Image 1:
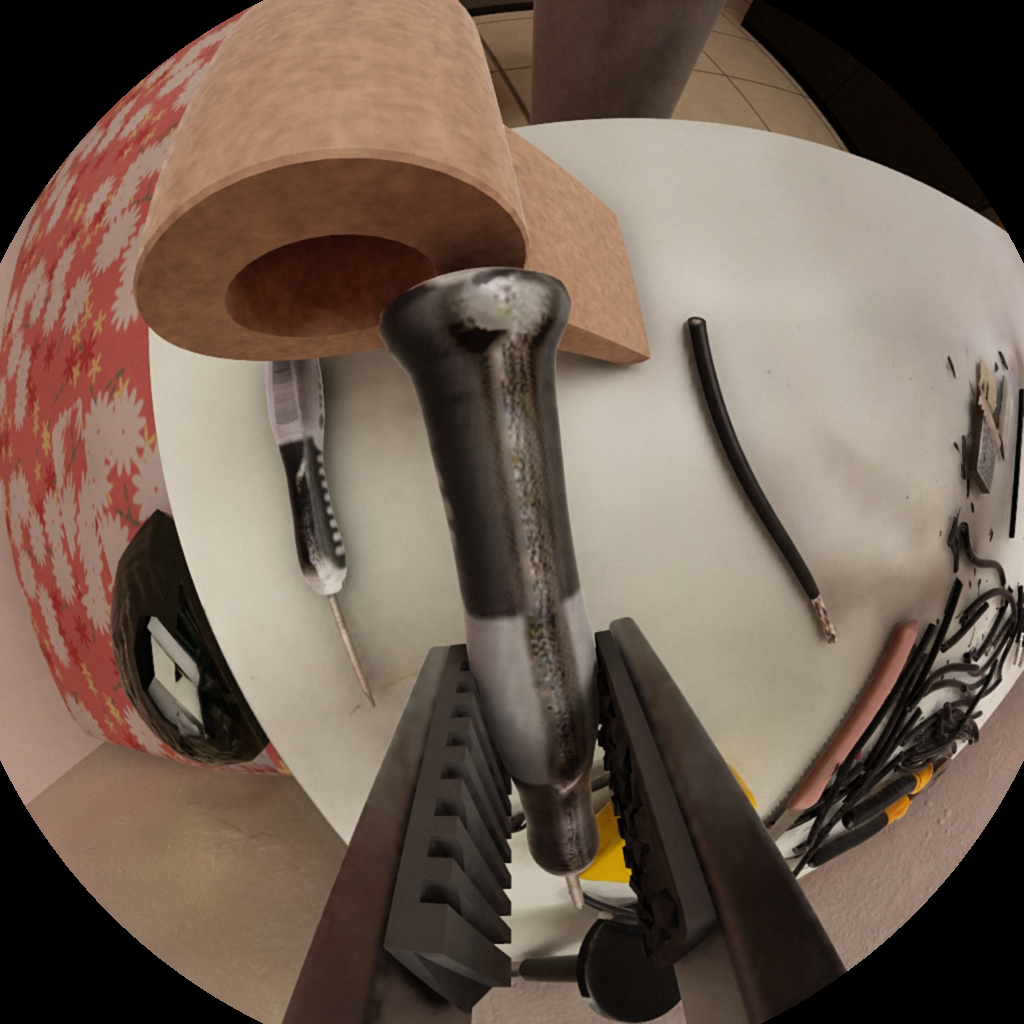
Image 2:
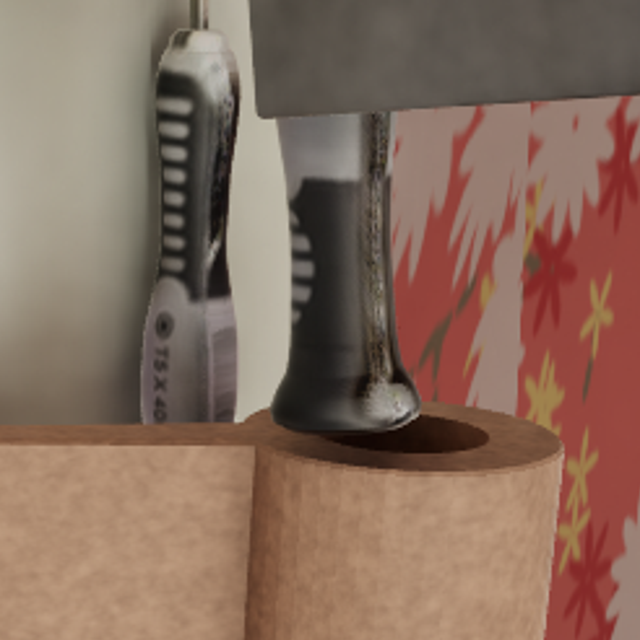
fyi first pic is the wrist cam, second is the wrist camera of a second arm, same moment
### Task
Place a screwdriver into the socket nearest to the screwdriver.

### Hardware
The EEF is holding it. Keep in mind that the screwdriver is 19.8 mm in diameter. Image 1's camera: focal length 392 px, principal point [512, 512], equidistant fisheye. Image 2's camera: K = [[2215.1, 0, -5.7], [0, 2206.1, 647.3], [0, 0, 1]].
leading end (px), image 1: [471, 294]
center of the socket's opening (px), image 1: [331, 296]
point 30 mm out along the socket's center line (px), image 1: [365, 566]
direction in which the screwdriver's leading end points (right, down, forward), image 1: [-0.16, -0.96, -0.24]
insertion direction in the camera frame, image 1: [-0.14, -0.98, -0.13]
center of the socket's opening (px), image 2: [400, 432]
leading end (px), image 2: [346, 425]
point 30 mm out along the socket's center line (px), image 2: [418, 212]
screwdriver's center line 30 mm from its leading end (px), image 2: [337, 194]
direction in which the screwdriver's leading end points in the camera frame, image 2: [0.08, 0.96, 0.28]
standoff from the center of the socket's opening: 4 mm
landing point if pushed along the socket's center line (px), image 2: [344, 452]
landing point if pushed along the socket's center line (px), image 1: [467, 266]
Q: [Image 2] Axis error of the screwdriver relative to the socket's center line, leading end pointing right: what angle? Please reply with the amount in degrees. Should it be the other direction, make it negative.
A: +6
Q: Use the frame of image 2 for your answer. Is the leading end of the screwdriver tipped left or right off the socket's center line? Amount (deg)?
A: right, 6 degrees
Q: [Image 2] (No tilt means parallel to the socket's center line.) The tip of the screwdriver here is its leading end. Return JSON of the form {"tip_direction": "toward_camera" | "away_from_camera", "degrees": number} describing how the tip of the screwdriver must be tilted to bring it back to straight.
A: {"tip_direction": "away_from_camera", "degrees": 2}
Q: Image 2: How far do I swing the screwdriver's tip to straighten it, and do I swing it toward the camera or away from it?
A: 2°, away from the camera
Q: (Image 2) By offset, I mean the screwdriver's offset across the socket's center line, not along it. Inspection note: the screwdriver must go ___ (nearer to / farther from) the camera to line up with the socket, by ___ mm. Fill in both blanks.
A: Farther from, 13 mm
